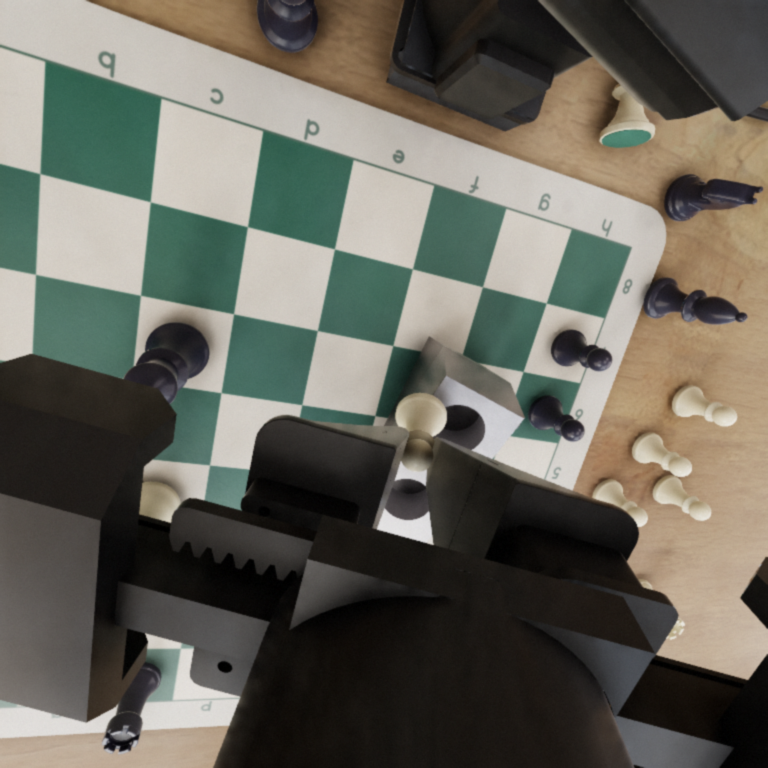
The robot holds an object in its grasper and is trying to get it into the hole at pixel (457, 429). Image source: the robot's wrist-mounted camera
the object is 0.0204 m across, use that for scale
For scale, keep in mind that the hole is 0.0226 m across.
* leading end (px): [421, 413]
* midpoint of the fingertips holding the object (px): [420, 442]
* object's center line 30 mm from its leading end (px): [416, 461]
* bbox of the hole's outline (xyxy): [429, 404, 485, 453]
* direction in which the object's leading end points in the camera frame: [0.13, -0.51, 0.85]
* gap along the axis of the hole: 1.7 mm
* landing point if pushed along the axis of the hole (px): [421, 411]
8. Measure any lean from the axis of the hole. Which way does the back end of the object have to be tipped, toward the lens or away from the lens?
Toward the lens
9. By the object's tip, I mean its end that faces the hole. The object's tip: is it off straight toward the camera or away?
Toward, by 7°.
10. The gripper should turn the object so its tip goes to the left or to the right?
So the tip goes to the left.
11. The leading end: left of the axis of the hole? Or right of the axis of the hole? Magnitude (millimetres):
left, 14.4 mm
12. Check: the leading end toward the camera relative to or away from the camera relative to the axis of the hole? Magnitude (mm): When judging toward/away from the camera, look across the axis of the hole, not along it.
toward, 8.9 mm
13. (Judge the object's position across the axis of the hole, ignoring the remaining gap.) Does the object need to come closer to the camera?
No.
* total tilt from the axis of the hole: 8°
